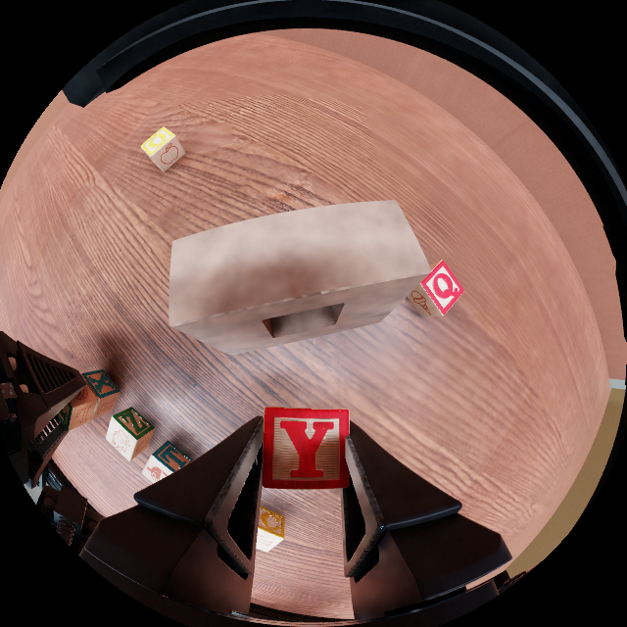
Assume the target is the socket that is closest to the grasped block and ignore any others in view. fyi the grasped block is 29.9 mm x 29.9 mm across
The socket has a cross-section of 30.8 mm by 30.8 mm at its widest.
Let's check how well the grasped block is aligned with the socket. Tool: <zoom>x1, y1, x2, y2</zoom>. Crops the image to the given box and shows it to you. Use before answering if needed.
<zoom>120, 220, 400, 500</zoom>
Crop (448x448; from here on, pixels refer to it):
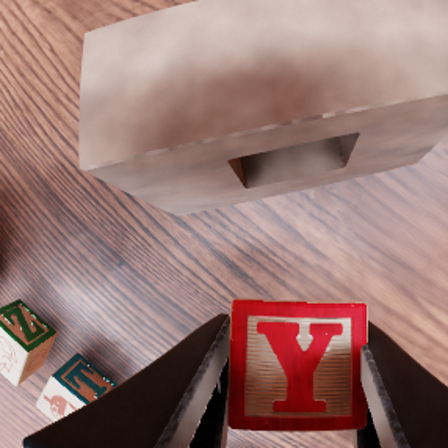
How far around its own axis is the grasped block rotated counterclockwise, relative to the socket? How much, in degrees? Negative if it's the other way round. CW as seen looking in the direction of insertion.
-5
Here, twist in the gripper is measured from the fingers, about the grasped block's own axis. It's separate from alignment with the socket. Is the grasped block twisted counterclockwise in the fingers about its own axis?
No
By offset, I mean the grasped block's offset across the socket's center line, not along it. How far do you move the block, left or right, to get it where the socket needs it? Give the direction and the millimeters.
7.7 mm right
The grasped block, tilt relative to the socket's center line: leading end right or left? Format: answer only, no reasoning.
Right
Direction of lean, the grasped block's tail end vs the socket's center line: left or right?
Left
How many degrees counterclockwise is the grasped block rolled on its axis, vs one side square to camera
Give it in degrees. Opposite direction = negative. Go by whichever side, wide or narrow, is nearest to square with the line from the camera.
-4
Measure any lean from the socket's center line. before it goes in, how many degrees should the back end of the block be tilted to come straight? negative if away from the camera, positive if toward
-8°
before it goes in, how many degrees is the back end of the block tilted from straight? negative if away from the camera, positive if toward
+8°
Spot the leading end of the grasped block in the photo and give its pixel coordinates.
(295, 302)
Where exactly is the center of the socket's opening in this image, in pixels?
(295, 164)
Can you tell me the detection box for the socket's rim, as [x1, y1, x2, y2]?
[226, 131, 360, 189]
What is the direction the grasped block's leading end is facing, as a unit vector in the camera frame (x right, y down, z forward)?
[0.01, -0.90, 0.44]
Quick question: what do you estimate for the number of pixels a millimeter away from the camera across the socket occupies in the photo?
1.0
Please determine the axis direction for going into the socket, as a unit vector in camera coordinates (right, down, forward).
[-0.23, -0.93, 0.30]
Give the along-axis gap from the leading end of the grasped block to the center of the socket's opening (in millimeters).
34.7
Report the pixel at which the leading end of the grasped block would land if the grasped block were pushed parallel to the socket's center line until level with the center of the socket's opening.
(267, 172)
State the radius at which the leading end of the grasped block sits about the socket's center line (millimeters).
8.0
